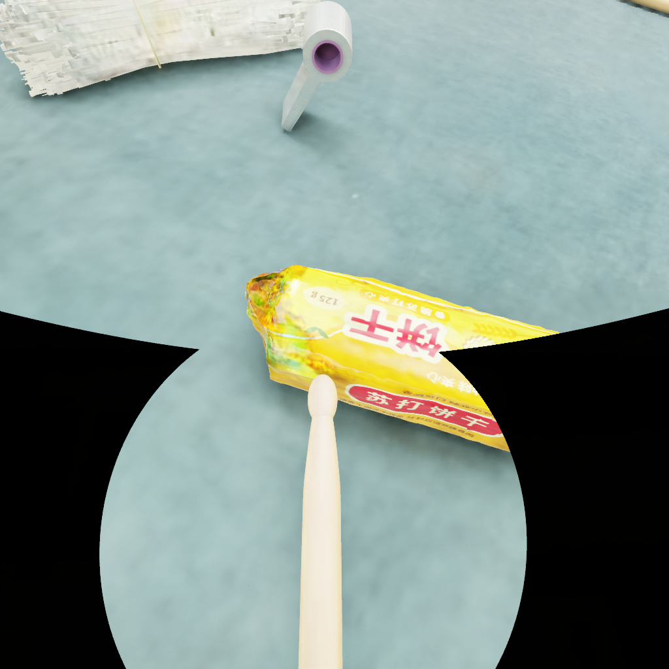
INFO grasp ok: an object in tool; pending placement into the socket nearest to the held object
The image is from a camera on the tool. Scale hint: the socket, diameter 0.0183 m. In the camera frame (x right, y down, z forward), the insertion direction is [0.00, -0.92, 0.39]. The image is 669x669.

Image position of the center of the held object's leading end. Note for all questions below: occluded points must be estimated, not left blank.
(322, 375)
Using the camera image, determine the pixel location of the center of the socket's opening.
(327, 57)
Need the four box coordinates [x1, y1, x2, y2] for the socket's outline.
[314, 42, 340, 71]
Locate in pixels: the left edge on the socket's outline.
(314, 57)
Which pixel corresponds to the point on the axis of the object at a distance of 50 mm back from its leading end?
(321, 492)
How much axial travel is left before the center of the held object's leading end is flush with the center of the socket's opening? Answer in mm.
228 mm
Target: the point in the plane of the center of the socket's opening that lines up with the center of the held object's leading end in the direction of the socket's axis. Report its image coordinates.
(326, 61)
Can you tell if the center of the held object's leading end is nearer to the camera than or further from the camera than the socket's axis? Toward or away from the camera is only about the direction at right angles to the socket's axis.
further
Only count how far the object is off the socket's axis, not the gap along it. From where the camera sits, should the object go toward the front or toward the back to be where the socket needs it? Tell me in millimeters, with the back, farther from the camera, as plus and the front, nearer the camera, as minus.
-2 mm
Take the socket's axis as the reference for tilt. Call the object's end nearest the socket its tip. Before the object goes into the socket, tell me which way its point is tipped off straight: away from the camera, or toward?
Away
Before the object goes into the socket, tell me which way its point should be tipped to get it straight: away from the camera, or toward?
Toward
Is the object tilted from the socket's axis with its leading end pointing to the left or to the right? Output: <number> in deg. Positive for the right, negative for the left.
0
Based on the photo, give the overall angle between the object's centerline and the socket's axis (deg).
2°
